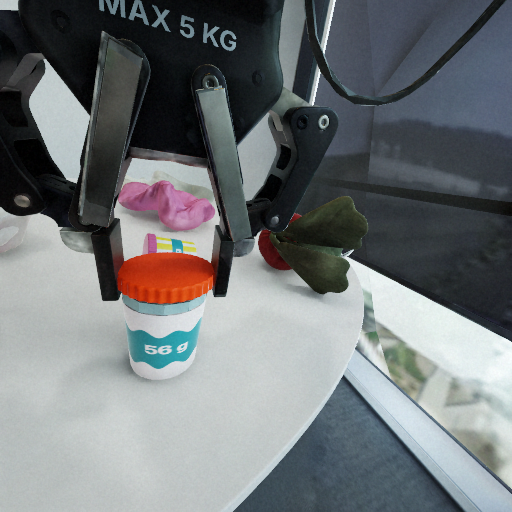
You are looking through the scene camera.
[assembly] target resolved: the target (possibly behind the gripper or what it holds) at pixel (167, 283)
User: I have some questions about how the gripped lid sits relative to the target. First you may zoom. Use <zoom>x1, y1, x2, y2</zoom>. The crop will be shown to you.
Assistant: <zoom>80, 210, 260, 390</zoom>
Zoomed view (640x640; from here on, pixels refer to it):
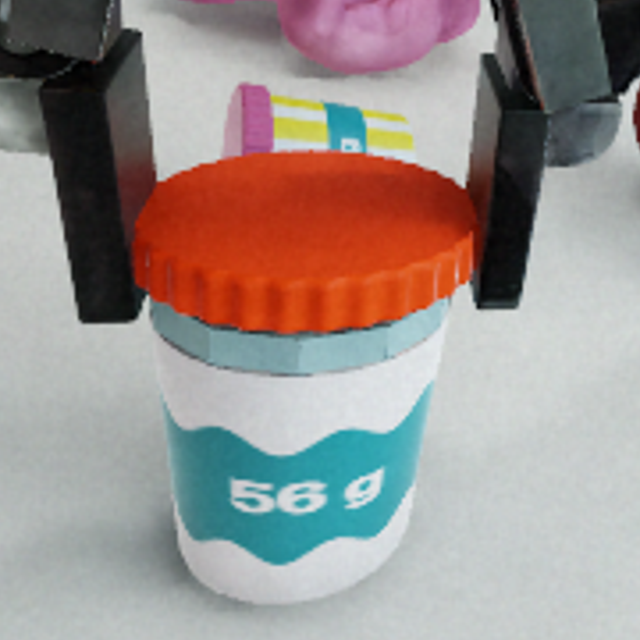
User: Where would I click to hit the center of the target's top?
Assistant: [310, 260]
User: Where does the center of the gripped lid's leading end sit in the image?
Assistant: [316, 248]
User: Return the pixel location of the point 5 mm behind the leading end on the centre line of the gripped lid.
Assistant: [317, 220]
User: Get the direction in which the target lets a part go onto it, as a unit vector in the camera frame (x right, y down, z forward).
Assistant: [-0.16, 0.93, 0.33]
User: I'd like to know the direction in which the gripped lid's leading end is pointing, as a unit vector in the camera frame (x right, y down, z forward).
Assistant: [-0.13, 0.94, 0.33]
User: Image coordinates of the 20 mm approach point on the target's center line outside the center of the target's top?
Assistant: [315, 142]
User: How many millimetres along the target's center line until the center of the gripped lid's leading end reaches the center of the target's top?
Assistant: 1.7 mm
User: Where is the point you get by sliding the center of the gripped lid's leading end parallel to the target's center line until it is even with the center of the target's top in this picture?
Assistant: [316, 258]
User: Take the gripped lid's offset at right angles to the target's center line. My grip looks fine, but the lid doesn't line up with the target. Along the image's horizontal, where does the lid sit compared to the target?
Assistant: To the right of it.
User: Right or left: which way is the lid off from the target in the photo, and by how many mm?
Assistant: Right, 0.9 mm
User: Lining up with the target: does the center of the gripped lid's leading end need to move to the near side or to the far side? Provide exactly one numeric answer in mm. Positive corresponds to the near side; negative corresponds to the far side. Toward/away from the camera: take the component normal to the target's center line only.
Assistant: 0.6
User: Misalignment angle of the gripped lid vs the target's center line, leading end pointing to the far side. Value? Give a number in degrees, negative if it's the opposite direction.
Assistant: -1
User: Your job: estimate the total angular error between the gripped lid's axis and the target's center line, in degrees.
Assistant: 2°
